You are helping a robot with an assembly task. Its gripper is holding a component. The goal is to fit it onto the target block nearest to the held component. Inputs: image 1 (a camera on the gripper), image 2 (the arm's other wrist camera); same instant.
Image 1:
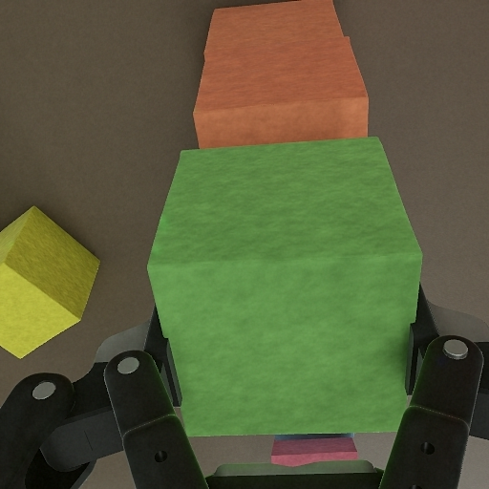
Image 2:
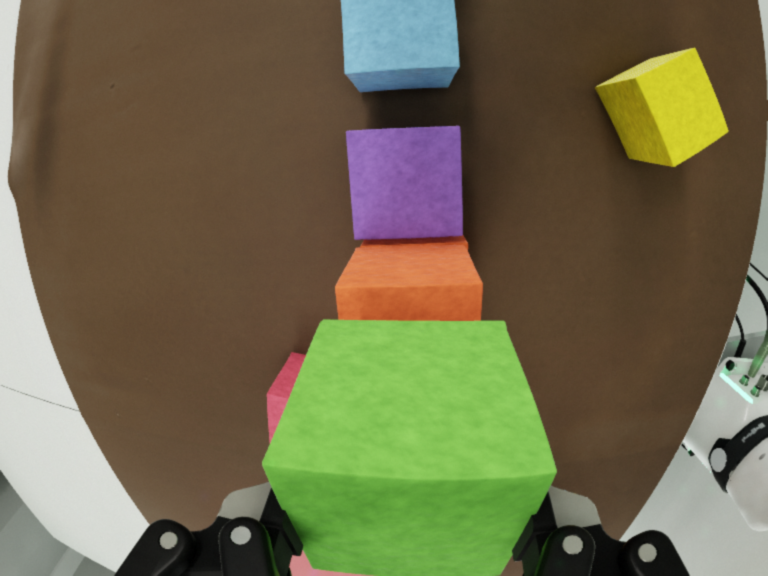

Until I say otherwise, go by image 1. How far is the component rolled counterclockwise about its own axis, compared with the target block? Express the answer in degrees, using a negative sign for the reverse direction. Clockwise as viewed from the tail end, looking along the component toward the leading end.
-1
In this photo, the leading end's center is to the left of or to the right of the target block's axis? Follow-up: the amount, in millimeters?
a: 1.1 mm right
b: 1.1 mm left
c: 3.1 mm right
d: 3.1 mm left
b
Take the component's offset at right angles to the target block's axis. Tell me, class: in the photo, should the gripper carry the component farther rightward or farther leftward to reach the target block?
It should carry it farther rightward.
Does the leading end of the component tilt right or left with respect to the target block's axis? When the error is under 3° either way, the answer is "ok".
ok
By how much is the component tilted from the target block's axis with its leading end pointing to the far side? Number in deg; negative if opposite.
4
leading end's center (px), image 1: [283, 225]
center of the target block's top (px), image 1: [285, 178]
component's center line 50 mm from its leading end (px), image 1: [288, 326]
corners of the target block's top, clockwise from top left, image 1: [190, 111], [369, 94], [366, 236], [217, 246]
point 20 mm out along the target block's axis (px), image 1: [286, 209]
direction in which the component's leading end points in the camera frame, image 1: [0.03, -0.58, 0.82]
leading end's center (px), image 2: [412, 390]
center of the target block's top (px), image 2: [410, 350]
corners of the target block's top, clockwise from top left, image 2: [333, 286], [483, 282], [475, 403], [348, 405]
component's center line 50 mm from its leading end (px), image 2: [408, 505]
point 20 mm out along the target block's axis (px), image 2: [410, 376]
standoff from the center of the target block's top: 29.1 mm
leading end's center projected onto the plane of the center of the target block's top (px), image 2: [412, 350]
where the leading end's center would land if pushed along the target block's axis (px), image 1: [282, 178]
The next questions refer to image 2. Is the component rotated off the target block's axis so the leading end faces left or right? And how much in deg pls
right, 1°
